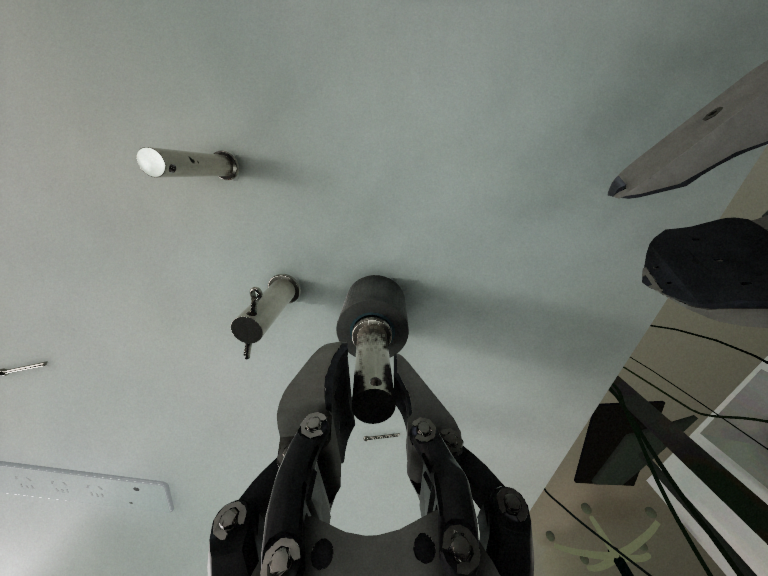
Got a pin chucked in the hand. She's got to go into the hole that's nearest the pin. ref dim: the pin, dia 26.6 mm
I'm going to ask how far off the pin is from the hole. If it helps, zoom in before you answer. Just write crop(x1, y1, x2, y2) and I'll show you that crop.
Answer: crop(260, 280, 440, 460)
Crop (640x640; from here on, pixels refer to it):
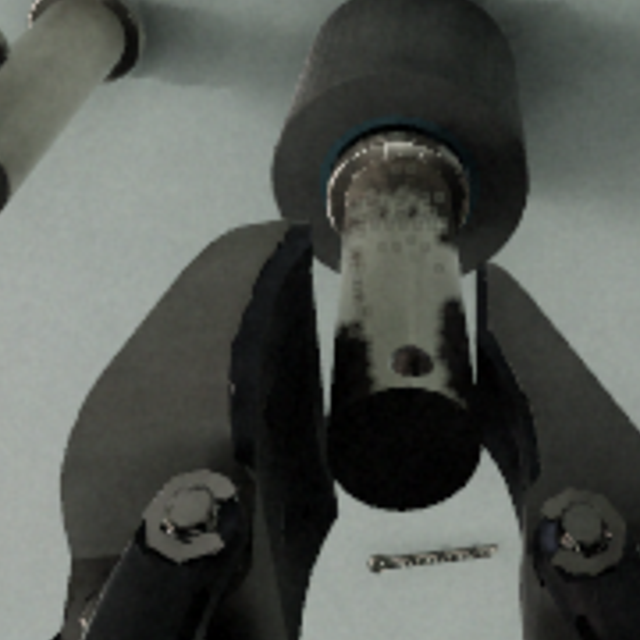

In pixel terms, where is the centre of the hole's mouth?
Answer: (399, 186)

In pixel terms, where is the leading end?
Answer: (398, 194)

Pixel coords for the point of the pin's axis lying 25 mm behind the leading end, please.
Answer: (399, 269)

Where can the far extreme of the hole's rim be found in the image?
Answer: (393, 244)

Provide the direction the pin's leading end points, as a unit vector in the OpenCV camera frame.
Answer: [-0.05, -0.33, 0.94]

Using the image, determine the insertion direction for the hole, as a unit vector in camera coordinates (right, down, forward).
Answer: [0.02, -0.40, 0.92]

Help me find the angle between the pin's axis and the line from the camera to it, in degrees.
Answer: 29.0

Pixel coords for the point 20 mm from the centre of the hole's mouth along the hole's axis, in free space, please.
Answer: (392, 249)

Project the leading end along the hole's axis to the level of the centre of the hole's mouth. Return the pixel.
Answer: (399, 178)

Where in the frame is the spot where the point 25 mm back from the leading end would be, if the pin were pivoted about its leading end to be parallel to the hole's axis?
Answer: (388, 279)

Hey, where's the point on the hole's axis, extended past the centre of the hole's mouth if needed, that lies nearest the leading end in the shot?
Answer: (397, 202)

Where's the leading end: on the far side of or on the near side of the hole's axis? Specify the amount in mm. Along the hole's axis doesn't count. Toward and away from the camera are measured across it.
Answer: 1.8 mm to the near side

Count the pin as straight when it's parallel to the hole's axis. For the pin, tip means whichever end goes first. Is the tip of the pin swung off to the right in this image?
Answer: No.

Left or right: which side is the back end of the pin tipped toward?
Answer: Right

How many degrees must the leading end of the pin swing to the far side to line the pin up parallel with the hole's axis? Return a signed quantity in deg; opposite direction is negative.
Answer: -4.8

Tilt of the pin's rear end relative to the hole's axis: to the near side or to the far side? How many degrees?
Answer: 4.8 deg to the near side
